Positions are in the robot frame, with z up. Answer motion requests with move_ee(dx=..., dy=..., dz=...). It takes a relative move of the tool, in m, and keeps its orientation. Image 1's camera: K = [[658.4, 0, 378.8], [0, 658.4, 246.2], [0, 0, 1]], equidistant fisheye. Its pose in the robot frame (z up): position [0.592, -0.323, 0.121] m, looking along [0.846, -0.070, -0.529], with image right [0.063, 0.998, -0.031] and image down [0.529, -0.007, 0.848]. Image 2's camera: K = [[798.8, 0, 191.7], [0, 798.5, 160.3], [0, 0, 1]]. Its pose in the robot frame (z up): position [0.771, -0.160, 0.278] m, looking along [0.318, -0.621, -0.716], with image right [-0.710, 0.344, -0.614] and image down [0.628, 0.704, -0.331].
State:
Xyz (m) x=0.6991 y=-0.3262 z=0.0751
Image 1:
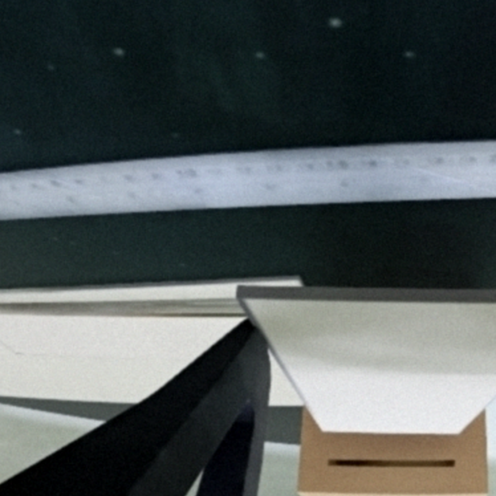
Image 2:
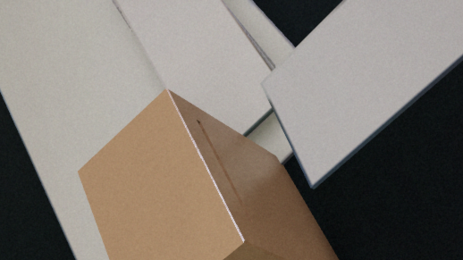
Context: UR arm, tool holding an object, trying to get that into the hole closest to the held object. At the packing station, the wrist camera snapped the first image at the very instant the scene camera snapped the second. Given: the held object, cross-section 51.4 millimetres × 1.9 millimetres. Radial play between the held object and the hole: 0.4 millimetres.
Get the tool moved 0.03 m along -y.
move_ee(dx=0.0000, dy=-0.0300, dz=0.0000)
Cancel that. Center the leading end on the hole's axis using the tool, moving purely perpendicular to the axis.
move_ee(dx=0.0000, dy=-0.0009, dz=0.0071)
